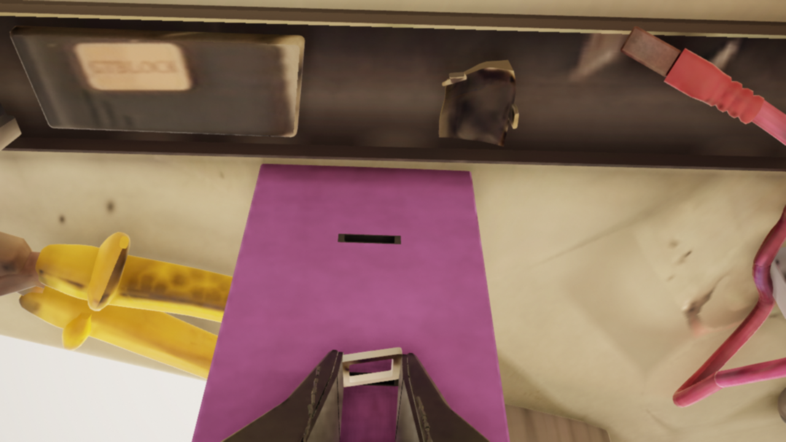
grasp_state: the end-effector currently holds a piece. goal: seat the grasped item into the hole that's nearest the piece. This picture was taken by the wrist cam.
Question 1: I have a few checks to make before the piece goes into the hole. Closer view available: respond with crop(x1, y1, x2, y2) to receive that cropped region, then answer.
crop(290, 302, 430, 442)
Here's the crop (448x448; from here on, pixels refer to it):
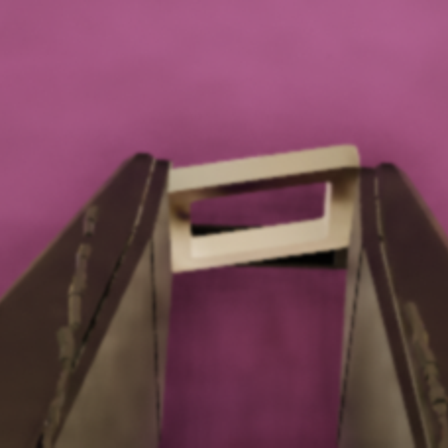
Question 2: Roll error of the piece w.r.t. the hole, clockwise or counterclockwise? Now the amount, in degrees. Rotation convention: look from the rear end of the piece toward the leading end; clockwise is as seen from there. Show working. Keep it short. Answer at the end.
Across its leading end, its midline runs from (163, 263) to (351, 236)
Matched to the hole, that would run from (162, 246) to (352, 252)
So it's rolled about 11° counterclockwise
Answer: 11 degrees counterclockwise
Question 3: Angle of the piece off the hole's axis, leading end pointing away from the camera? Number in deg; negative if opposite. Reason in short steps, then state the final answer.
If it were straight, the piece would be seen about 35° from end-on
It's seen about 24° from end-on
Its rear end leans 35 - 24 = 11° toward the camera, so its leading end points away from the camera
Answer: 11
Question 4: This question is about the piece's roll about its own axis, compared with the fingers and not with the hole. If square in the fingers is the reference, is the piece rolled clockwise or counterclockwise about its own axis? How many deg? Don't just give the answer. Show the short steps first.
Across its leading end, its midline runs from (163, 263) to (351, 236)
Square in the fingers, that would run from (163, 243) to (352, 255)
So it's rolled about 13° counterclockwise
Answer: 13 degrees counterclockwise
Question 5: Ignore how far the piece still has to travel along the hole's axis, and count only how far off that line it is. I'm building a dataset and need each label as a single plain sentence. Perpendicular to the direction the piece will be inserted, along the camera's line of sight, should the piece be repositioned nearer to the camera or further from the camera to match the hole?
It should be repositioned further from the camera.
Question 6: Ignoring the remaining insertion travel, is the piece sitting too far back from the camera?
No.
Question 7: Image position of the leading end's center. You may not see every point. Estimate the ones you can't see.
(257, 249)
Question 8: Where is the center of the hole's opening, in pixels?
(237, 245)
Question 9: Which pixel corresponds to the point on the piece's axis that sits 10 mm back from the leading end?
(260, 189)
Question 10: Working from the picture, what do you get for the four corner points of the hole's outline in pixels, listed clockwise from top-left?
(139, 226), (336, 232), (336, 265), (136, 259)
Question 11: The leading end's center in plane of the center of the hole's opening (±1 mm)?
No
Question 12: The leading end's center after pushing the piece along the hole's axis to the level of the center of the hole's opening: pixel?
(255, 309)
